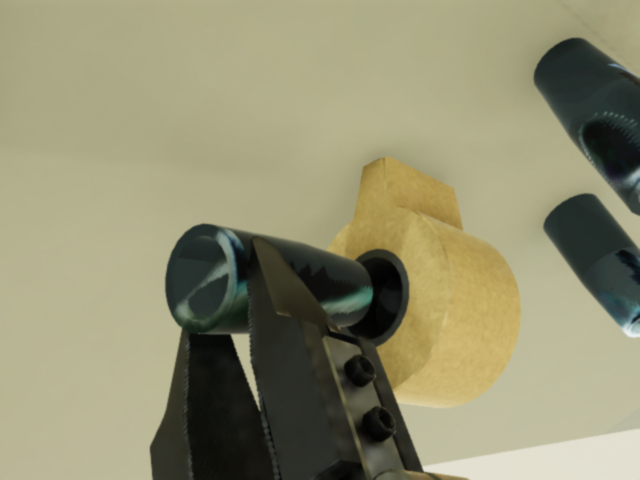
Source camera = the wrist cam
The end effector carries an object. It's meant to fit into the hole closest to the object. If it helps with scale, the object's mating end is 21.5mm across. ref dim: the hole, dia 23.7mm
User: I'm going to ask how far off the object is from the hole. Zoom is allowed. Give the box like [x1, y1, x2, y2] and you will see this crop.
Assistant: [110, 100, 490, 480]
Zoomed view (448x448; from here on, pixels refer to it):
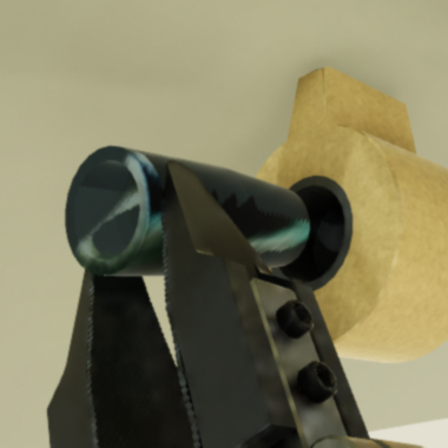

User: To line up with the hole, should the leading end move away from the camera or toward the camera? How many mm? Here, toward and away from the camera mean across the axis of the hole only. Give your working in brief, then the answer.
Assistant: Leading end at [276, 226], hole at [307, 233]
Gap along the axis ≈ 7.8 mm
Pushed straight in, it lands at [300, 233]
Its miss has a component of 7.0 px away from the camera
Scale that way ≈ 2.89 px/mm
Offset = 7.0 / 2.89 = 2.4 mm
=> 2.4 mm toward

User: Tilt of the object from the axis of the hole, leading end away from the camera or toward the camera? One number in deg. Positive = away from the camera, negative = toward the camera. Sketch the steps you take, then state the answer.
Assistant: If it were straight, the object would be seen about 48° from end-on
It's seen about 37° from end-on
Its back end leans 48 - 37 = 11° toward the camera, so its leading end points away from the camera
=> 11
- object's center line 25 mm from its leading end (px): [205, 219]
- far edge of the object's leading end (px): [246, 219]
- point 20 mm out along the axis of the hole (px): [245, 216]
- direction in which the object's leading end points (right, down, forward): [0.63, 0.12, 0.77]
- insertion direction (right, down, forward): [0.74, 0.25, 0.62]
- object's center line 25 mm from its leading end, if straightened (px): [193, 203]
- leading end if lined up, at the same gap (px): [284, 226]
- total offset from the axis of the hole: 2.5 mm
